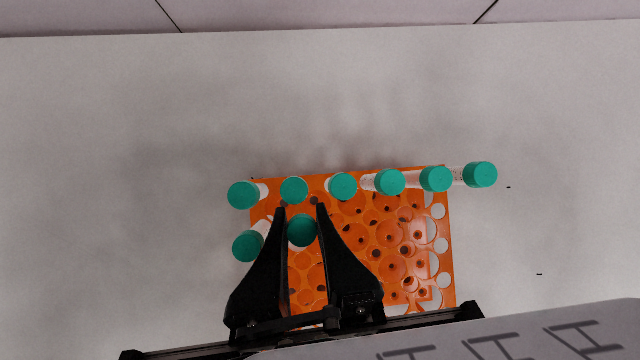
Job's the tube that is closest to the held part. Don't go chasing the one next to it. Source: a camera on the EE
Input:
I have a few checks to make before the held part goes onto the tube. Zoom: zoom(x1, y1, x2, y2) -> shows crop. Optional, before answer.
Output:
zoom(250, 170, 350, 270)
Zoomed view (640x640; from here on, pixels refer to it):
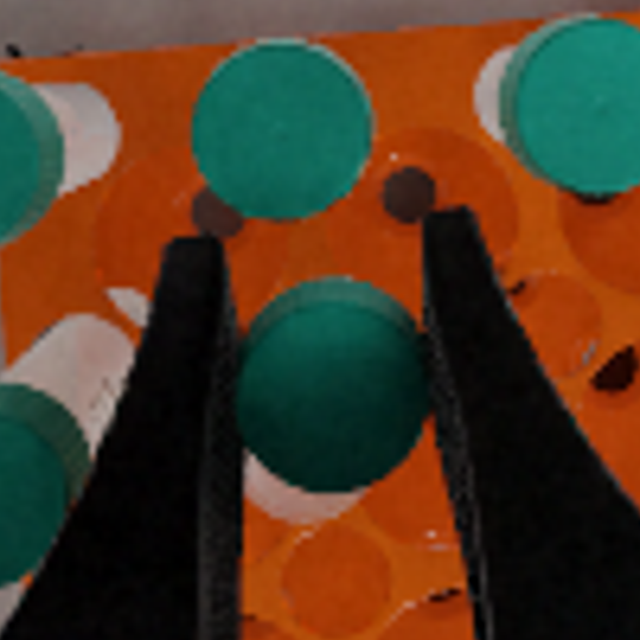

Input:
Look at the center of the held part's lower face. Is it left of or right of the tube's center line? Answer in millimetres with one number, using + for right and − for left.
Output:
3.1

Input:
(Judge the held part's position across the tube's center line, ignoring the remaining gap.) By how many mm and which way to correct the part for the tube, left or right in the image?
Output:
3.1 mm left

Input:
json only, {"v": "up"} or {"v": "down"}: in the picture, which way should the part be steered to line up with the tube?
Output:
{"v": "down"}

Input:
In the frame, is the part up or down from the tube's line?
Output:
It's up from the line in the frame.

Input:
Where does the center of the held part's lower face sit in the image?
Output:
(334, 374)

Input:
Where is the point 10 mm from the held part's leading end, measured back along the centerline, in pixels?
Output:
(332, 396)

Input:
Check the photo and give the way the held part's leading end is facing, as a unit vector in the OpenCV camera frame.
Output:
[-0.07, 0.00, 1.00]

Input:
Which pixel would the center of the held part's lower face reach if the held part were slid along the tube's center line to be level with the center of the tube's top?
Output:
(334, 369)

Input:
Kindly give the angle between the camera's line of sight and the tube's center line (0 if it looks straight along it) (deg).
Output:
15 deg

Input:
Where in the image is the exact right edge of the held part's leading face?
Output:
(431, 372)
